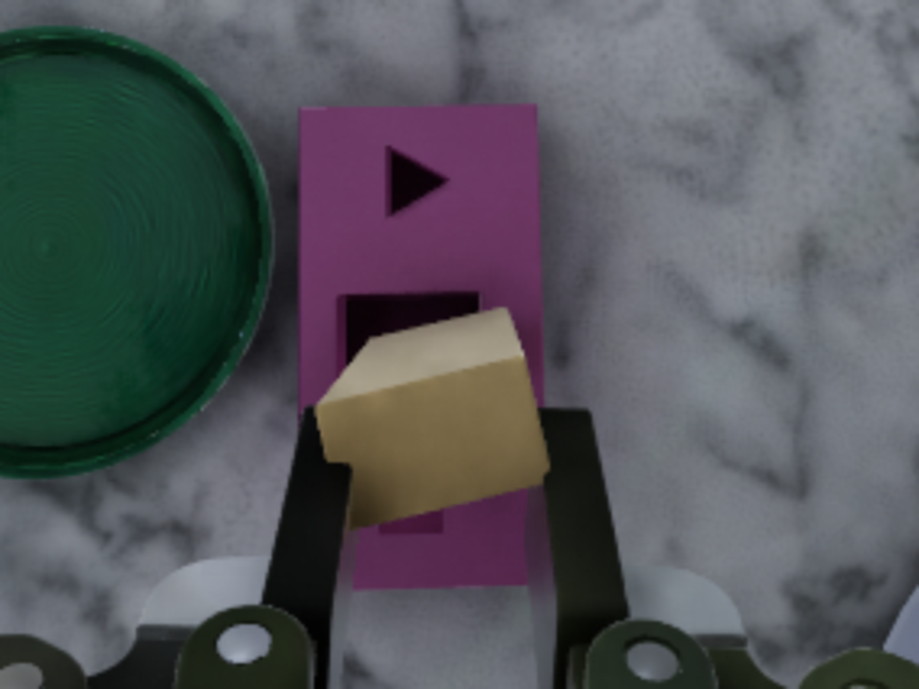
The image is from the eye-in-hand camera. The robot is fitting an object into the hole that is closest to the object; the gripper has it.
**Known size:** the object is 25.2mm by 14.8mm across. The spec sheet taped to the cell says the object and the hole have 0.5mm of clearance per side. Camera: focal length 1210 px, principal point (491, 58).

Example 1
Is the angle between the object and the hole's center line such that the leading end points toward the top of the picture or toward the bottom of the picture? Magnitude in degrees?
0 degrees

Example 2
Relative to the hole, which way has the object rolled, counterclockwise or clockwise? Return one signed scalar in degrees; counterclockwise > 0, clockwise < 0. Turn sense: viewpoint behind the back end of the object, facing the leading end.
12

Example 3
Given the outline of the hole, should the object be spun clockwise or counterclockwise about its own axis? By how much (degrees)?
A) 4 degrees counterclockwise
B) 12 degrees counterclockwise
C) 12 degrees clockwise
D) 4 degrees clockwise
C

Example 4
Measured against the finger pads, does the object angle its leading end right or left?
right

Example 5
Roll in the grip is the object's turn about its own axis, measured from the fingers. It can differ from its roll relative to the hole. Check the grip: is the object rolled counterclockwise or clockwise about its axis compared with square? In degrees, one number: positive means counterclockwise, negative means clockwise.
15

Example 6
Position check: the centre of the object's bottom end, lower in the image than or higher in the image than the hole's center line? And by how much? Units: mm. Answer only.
4.3 mm lower

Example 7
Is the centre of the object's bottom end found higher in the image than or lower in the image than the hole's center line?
lower
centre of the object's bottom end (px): (447, 363)
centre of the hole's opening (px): (409, 337)
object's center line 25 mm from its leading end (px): (443, 383)
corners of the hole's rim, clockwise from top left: (335, 294), (481, 291), (483, 381), (335, 385)
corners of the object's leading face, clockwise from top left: (368, 338), (506, 305), (525, 388), (386, 422)
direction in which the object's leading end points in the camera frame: [-0.02, 0.13, 0.99]

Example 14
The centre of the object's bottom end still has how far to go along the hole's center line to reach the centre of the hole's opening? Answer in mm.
Unclear when looking along the axis: probably 0 to 15 mm. A side view would help.
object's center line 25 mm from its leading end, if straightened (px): (446, 382)
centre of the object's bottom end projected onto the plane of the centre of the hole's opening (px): (447, 362)
